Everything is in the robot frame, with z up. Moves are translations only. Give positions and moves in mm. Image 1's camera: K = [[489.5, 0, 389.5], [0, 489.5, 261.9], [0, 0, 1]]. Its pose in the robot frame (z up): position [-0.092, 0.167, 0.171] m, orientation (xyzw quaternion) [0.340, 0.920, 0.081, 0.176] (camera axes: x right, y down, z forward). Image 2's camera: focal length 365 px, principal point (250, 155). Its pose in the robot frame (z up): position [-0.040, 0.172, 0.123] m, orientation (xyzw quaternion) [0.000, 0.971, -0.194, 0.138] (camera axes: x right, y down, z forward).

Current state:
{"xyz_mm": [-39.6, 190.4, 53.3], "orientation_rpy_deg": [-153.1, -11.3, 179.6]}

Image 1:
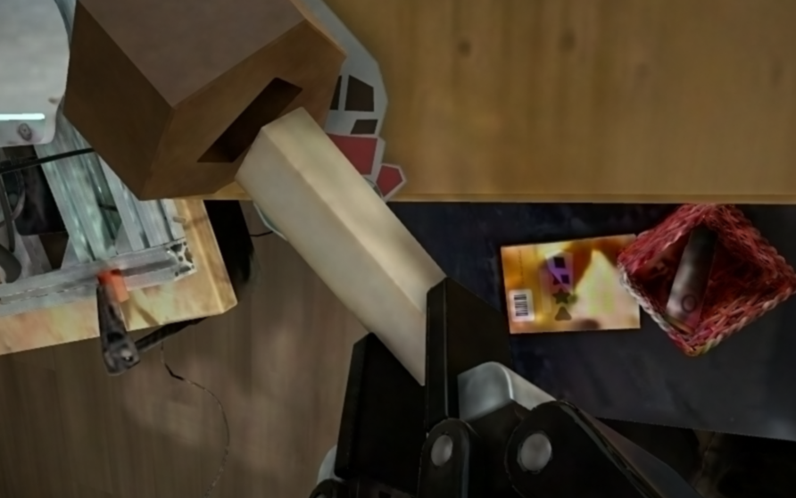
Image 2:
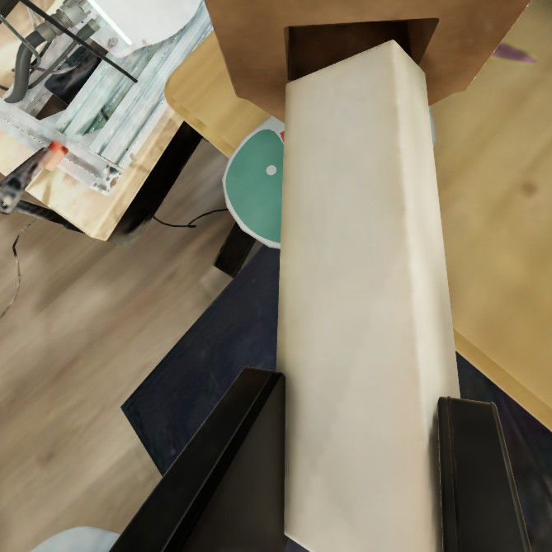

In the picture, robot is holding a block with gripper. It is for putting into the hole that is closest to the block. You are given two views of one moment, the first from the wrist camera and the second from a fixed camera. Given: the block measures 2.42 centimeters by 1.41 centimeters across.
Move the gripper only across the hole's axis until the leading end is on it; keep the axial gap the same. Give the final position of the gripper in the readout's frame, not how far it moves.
[-40.3, 190.4, 53.6]
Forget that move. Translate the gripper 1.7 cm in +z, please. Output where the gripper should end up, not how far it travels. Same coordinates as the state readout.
[-39.6, 190.4, 70.3]
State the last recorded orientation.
[-153.1, -11.3, 179.6]
